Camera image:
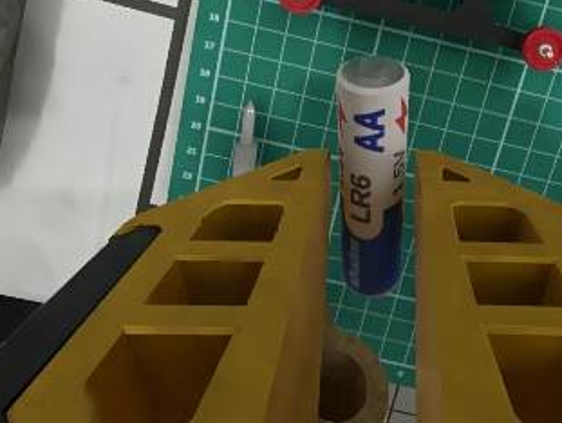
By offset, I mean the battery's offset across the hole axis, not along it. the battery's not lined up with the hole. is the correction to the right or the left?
to the left

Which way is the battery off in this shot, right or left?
It's off to the right.

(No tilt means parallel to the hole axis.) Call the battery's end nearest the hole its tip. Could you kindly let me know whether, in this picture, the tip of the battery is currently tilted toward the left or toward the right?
The tip is tilted toward the right.

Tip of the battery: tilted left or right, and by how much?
Right by 10°

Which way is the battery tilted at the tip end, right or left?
Right

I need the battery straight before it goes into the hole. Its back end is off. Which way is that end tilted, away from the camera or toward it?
Toward the camera.
